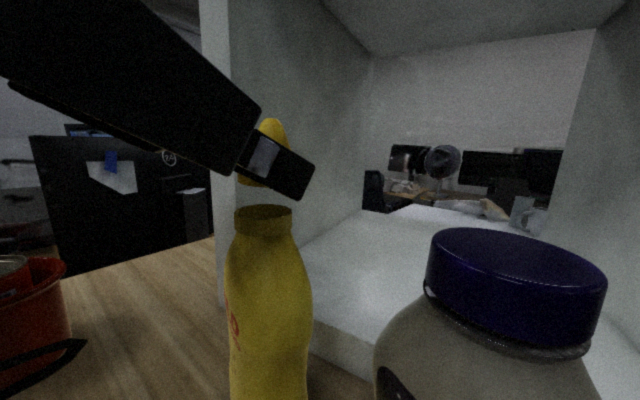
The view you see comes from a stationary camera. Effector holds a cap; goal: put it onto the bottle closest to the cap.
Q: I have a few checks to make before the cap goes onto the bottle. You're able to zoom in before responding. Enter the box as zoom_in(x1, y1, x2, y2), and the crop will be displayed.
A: zoom_in(190, 80, 350, 240)
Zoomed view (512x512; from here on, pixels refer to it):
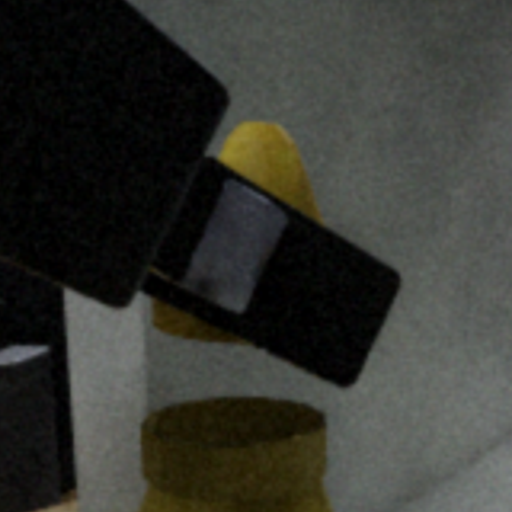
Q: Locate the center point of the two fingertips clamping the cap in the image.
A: [316, 314]
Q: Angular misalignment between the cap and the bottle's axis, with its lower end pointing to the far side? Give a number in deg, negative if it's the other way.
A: 1
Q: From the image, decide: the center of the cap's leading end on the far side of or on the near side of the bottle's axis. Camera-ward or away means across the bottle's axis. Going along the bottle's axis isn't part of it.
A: far side
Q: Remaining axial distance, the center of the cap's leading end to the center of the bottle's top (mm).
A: 16.0 mm
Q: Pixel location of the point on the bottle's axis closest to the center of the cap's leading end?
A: [235, 330]
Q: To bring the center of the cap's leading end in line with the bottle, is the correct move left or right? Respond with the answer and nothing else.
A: left
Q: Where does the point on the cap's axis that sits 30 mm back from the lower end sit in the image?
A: [261, 155]
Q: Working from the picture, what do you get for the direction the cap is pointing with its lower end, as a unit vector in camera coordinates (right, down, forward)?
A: [-0.05, 0.97, 0.25]
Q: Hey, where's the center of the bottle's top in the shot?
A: [236, 418]
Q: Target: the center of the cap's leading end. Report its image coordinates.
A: [261, 324]
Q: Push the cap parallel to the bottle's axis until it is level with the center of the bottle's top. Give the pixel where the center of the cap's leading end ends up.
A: [262, 407]
